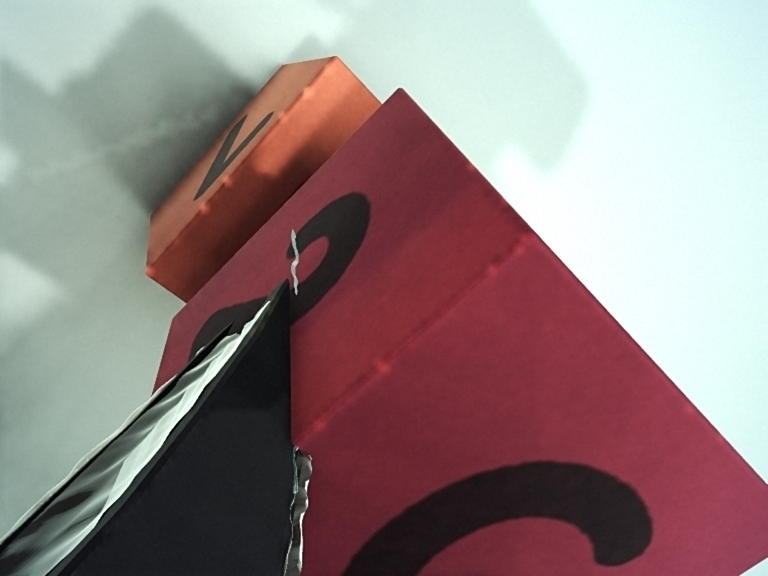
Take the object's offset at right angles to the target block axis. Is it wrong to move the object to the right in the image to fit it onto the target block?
Yes
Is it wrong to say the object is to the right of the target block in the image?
No
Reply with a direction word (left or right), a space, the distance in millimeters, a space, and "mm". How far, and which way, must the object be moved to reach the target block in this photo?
left 3.4 mm
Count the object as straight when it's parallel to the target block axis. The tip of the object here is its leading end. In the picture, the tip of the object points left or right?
right
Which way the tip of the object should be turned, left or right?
It should be turned to the left.
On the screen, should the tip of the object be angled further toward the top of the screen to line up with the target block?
No
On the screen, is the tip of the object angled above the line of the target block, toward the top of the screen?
Yes
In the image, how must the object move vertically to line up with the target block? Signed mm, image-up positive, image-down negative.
+4.5 mm
